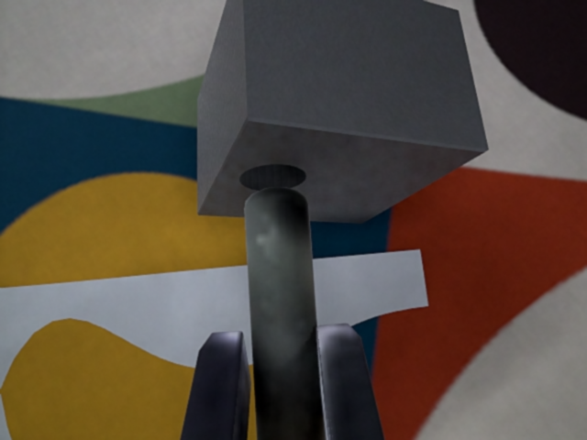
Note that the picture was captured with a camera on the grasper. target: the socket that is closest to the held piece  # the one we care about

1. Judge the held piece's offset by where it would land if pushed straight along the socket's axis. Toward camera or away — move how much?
1.8 mm away from the camera.

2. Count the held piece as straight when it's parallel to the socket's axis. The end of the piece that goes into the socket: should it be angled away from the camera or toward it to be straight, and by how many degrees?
Away from the camera, 11°

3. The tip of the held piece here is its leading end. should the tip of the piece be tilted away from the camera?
yes

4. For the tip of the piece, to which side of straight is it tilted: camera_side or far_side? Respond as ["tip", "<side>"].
["tip", "camera_side"]
